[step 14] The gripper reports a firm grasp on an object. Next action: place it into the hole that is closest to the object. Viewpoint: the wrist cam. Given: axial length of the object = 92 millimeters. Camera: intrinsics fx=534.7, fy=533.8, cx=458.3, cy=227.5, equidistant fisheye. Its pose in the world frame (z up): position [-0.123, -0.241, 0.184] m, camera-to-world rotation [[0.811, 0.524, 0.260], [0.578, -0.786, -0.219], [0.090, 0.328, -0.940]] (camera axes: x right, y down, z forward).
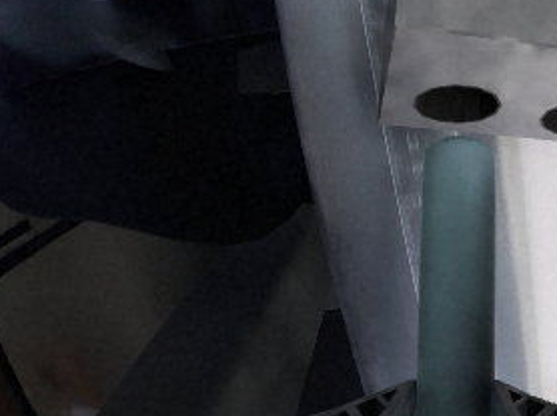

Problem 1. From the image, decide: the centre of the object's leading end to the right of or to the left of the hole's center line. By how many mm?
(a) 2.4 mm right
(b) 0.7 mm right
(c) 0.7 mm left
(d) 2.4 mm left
b
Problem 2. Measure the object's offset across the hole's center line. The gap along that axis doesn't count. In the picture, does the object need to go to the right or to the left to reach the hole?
It needs to go to the left.
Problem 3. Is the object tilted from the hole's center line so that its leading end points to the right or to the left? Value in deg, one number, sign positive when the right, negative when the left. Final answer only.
1
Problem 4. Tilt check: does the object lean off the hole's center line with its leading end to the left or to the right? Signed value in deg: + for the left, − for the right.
-1
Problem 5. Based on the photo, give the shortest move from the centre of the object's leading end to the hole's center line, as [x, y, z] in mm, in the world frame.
[-2.4, 1.5, 4.0]
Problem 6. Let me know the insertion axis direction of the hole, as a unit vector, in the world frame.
[-0.44, 0.72, -0.53]
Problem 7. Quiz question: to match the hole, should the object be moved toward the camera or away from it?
Toward it
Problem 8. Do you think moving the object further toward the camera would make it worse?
No
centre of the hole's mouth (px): [457, 105]
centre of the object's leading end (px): [459, 144]
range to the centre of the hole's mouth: 13.1 cm
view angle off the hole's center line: 64°
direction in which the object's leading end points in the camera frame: [0.02, -0.97, 0.23]
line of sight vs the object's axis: 68°
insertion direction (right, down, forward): [0.01, -0.97, 0.23]
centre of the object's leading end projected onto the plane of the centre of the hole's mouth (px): [460, 113]
